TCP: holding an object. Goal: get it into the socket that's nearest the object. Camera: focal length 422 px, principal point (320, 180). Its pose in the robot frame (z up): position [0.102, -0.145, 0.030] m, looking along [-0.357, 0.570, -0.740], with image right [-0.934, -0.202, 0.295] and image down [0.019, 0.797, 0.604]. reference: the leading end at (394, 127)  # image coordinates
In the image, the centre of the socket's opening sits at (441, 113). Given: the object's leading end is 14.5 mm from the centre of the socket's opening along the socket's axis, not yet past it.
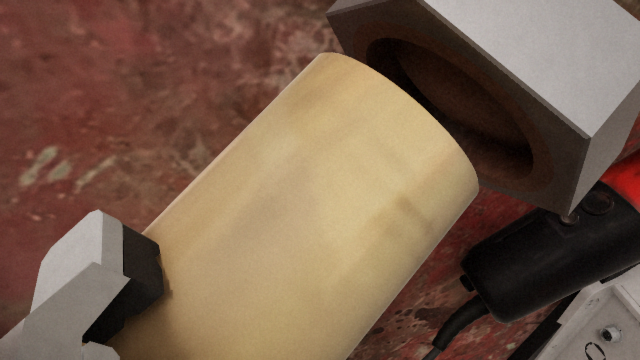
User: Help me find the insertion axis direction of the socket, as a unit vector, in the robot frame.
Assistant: [-0.65, -0.69, -0.30]

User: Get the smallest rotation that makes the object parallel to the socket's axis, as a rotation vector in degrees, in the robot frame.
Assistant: [0, 0, 0]

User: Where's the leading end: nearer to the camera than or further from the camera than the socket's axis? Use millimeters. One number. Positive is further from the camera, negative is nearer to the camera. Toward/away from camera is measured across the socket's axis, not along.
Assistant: -8.3

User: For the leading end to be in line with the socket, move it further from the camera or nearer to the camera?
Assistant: further

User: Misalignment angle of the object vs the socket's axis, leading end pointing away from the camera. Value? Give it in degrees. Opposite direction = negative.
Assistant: 0

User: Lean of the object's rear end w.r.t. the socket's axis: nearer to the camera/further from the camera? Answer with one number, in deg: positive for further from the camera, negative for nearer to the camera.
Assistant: 0

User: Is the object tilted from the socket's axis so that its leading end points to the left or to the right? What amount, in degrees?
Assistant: 0 deg

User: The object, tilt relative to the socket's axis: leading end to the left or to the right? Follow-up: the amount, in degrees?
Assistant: 0 deg
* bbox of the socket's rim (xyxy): [366, 37, 533, 179]
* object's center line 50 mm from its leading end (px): (271, 264)
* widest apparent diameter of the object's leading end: 212 px
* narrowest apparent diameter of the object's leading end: 58 px
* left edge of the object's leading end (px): (317, 61)
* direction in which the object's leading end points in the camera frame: [0.67, -0.74, 0.06]
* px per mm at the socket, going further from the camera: 1.3
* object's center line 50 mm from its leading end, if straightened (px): (272, 266)
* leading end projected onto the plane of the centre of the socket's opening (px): (428, 88)
